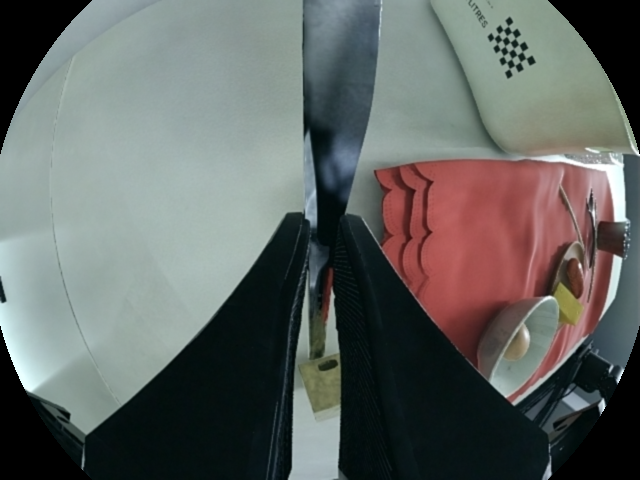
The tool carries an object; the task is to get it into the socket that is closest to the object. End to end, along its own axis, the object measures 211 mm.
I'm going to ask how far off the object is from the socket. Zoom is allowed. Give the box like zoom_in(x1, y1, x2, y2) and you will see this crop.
zoom_in(260, 290, 360, 390)
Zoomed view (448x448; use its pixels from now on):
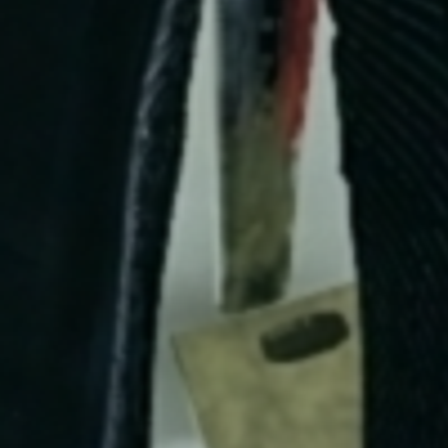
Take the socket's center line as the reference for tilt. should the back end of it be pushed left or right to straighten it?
left
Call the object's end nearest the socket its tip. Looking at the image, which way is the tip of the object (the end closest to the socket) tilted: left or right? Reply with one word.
left
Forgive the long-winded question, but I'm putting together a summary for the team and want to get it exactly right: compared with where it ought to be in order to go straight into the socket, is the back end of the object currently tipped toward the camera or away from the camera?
Toward
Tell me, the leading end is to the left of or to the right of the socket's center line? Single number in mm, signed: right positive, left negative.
-7.8
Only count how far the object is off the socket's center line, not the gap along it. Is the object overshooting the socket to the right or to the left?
left
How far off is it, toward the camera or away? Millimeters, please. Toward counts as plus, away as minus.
-4.2 mm
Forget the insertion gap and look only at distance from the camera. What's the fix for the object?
Move it toward the camera.
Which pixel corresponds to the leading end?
[252, 301]
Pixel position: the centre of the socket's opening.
[304, 336]
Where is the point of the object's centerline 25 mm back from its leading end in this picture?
[256, 244]
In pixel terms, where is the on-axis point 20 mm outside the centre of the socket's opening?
[305, 282]
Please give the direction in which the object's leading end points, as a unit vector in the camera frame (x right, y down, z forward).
[-0.03, 0.74, 0.68]
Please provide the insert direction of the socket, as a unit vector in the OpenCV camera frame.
[0.02, 0.82, 0.58]
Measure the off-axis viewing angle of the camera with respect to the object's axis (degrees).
18
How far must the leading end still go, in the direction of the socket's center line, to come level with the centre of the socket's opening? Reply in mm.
5.4 mm
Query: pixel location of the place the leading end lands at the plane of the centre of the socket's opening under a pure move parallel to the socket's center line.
[253, 315]
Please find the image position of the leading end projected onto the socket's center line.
[304, 323]
